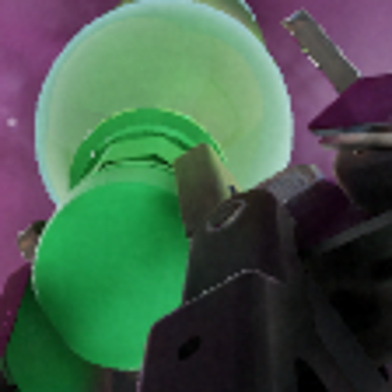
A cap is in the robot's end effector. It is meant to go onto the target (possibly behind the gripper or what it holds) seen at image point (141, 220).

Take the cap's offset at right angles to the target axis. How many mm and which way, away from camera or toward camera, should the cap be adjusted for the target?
3 mm toward the camera.
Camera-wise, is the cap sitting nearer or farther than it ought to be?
farther
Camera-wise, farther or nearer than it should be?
Farther
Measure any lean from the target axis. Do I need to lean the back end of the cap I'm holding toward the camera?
No.
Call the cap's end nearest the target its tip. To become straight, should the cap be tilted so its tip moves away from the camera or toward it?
It should be tilted so its tip moves toward the camera.
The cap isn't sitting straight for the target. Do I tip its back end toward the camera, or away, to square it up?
Away
